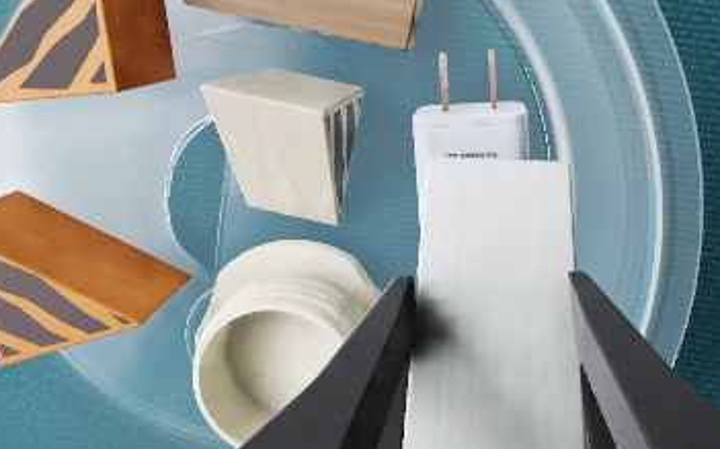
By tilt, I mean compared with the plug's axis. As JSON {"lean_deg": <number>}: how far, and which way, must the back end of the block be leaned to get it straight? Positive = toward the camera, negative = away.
{"lean_deg": 4}
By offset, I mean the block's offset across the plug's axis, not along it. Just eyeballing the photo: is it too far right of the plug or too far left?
It's too far right.
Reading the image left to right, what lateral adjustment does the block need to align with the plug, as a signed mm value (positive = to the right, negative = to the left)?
-5 mm
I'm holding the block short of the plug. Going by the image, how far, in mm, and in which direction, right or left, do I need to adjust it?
5 mm, left
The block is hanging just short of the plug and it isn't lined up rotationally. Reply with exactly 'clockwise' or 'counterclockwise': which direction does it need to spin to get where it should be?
counterclockwise
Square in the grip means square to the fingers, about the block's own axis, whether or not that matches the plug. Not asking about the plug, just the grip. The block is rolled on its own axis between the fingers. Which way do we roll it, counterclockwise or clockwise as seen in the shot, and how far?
Counterclockwise, 5°
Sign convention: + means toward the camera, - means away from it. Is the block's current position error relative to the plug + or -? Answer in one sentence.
The error is -.
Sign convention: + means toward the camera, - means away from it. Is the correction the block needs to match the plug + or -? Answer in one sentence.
The correction is +.
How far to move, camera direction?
2 mm toward the camera.
